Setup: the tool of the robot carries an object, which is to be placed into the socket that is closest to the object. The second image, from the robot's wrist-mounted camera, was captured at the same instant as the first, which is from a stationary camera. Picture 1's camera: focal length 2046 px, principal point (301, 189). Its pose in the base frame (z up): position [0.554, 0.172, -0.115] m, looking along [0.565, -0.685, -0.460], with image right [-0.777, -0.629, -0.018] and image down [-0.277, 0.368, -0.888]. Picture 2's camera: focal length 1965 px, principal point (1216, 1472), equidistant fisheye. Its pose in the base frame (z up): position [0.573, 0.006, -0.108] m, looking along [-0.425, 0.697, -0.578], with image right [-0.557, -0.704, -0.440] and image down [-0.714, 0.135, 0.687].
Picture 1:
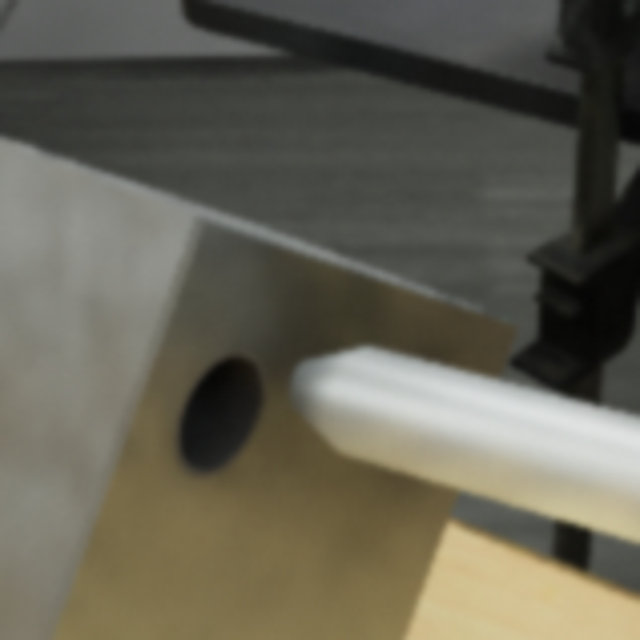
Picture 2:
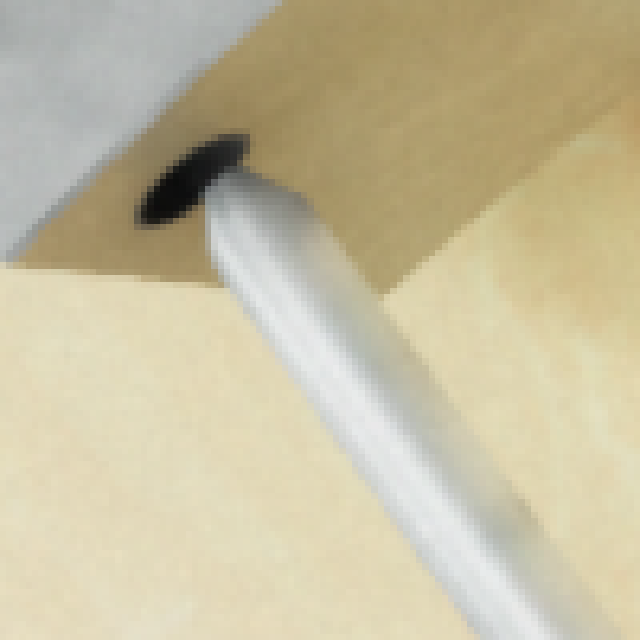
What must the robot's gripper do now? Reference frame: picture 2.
Swing the object's rear end 3° right and 6° farther from the camera, pivoting on its leading end. Shift the object 0.14 cm left and 0.38 cm farther from the camera. Then slide it straight in.
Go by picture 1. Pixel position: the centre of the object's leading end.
(303, 384)
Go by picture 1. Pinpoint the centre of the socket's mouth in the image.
(221, 413)
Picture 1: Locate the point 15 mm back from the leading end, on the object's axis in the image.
(520, 446)
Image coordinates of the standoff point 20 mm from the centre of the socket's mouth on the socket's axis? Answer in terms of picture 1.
(503, 540)
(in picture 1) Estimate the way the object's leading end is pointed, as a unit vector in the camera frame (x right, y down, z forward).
[-0.80, -0.17, 0.58]
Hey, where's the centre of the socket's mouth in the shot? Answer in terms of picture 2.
(192, 181)
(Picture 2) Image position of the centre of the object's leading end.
(226, 184)
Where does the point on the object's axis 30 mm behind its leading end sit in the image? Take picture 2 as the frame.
(492, 572)
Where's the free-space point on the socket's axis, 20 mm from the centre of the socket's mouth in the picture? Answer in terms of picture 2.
(376, 417)
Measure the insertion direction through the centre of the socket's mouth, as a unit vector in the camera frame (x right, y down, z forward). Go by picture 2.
[-0.56, -0.71, -0.42]
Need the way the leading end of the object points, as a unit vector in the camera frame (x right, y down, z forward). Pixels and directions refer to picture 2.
[-0.54, -0.77, -0.33]
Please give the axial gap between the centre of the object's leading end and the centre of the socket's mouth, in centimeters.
0.32 cm
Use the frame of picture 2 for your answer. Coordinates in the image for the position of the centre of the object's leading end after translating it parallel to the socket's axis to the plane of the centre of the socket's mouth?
(197, 147)
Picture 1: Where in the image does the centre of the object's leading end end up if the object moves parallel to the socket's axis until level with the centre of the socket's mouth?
(262, 367)
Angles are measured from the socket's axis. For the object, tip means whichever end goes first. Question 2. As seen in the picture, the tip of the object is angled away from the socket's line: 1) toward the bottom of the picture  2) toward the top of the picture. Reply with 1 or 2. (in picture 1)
1
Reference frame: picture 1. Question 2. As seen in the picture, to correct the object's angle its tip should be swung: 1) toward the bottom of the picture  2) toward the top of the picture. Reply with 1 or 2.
2
